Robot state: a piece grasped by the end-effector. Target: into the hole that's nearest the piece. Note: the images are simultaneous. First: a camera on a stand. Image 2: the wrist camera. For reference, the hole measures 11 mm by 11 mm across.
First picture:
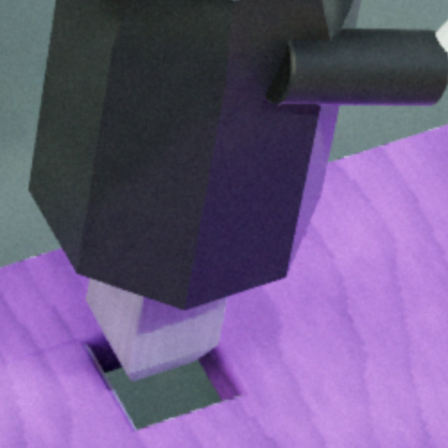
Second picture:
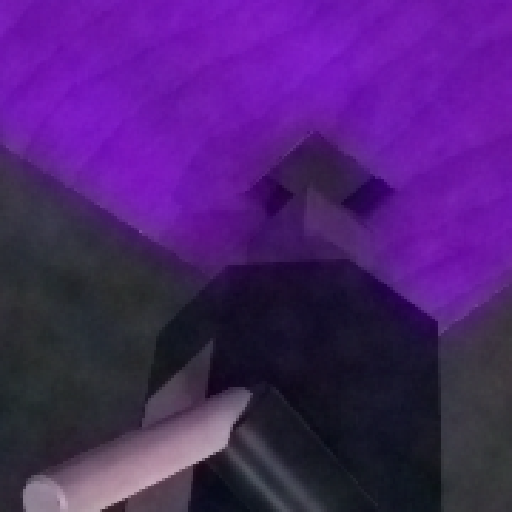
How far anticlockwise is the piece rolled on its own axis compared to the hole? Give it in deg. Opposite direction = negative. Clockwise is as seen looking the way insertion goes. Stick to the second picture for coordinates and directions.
+2

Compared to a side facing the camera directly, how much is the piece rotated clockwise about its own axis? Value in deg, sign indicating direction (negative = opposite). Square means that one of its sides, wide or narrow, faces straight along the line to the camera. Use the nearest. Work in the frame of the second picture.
+36

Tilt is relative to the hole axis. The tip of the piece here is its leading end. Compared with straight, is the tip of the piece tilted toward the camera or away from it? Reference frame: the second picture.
The tip is tilted 4° away from the camera.

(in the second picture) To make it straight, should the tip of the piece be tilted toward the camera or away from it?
The tip should be tilted 4° toward the camera.

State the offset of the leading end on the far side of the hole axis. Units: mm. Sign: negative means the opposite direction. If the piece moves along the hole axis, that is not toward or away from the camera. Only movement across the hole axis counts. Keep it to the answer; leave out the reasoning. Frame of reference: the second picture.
+2.1

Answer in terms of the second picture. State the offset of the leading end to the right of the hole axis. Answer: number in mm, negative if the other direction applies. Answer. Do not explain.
-0.2

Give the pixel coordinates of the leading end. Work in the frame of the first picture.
(148, 345)

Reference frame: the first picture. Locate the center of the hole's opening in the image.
(165, 366)

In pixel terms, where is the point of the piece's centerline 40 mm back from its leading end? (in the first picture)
(193, 88)

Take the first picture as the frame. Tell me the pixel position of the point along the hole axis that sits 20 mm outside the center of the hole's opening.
(174, 234)

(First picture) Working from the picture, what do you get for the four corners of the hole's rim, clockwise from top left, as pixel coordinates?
(87, 341), (194, 306), (244, 391), (135, 427)

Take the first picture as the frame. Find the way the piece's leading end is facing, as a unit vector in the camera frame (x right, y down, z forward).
[-0.10, 0.65, 0.75]

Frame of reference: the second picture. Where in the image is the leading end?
(314, 218)

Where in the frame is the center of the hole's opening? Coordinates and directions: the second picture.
(318, 193)

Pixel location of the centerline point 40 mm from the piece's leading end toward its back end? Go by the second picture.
(292, 491)

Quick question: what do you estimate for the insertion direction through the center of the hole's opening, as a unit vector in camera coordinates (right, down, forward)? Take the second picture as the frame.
[0.11, -0.77, 0.63]

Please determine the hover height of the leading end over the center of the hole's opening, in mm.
1.7 mm

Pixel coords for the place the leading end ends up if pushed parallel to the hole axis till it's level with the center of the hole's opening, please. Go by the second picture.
(315, 208)

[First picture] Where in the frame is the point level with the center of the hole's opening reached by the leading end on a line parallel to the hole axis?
(147, 356)

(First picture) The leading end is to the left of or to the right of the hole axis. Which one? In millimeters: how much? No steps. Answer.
left, 1.8 mm

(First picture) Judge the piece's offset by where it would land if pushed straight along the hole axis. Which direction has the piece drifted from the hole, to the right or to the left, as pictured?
It has drifted to the left.
